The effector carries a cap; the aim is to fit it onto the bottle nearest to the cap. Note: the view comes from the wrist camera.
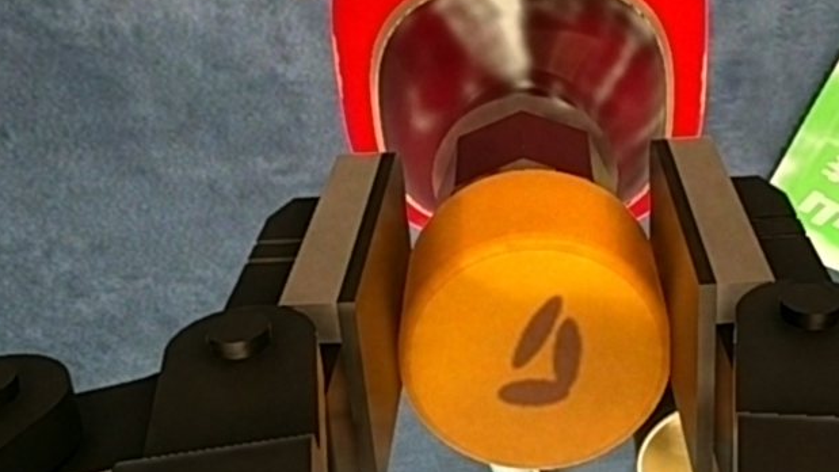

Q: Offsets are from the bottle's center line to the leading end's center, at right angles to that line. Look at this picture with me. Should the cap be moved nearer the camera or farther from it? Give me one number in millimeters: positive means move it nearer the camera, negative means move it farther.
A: -2.1 mm
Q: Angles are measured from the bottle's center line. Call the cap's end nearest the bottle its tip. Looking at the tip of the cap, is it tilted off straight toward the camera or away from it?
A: Away
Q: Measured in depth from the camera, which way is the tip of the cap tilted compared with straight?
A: Away from the camera
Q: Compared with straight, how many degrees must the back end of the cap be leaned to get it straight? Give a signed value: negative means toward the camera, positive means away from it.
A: +6°
